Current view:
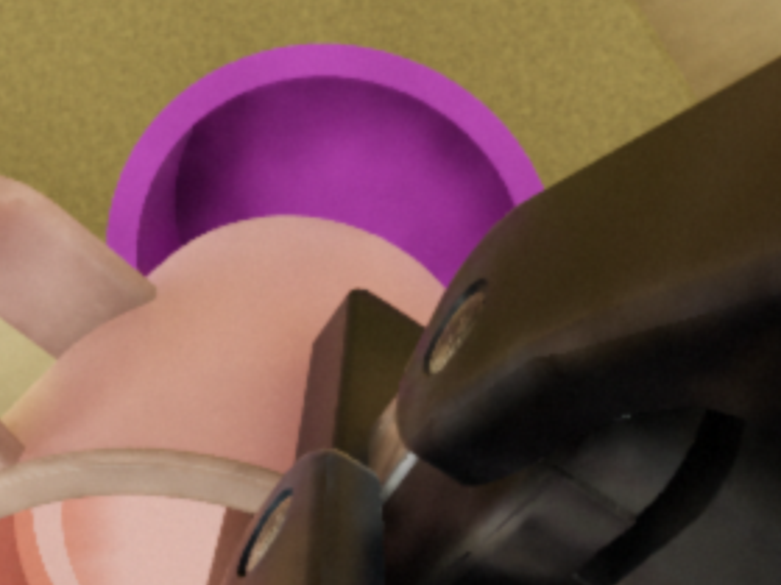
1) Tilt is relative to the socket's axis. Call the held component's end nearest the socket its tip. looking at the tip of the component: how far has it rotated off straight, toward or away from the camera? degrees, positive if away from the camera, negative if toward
-6°
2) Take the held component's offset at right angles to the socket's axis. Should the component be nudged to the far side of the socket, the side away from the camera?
No
